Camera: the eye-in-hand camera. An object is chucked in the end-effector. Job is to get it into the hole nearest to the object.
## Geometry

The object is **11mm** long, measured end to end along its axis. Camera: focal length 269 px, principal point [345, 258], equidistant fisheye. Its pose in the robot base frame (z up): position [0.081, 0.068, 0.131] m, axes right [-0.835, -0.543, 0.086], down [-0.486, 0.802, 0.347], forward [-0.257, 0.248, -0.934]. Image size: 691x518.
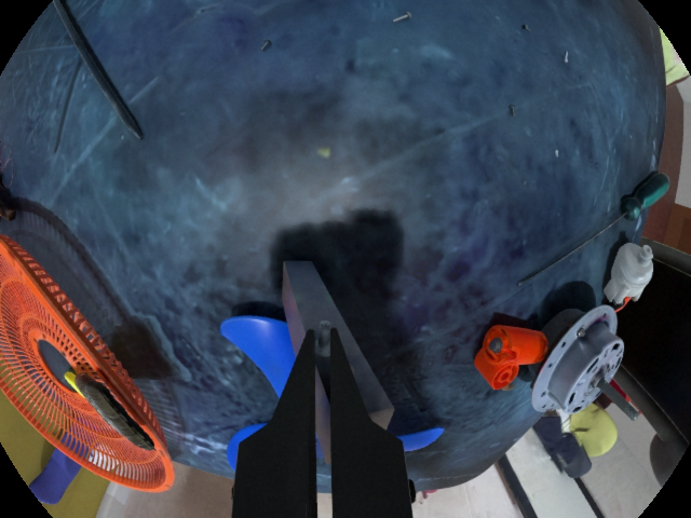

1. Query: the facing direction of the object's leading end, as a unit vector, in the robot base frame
[-0.43, 0.90, -0.10]
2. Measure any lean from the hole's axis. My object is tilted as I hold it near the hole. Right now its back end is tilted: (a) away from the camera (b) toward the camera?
b
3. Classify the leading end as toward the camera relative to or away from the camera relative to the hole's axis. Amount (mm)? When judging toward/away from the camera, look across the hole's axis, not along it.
3.8 mm away
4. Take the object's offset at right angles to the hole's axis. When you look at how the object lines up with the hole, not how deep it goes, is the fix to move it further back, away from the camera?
No
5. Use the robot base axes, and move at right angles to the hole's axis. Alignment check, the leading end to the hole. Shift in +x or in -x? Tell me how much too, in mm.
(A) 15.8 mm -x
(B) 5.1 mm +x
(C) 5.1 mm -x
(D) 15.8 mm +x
C
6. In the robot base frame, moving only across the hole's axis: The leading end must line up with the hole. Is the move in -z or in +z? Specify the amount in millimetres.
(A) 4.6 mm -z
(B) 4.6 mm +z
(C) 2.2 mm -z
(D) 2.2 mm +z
B
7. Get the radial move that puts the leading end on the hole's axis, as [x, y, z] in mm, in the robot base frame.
[-5.1, -2.4, 4.6]
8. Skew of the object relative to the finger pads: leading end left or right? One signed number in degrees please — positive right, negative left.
-7
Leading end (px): [322, 352]
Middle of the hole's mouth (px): [342, 369]
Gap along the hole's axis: 2.2 mm
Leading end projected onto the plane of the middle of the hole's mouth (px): [321, 358]
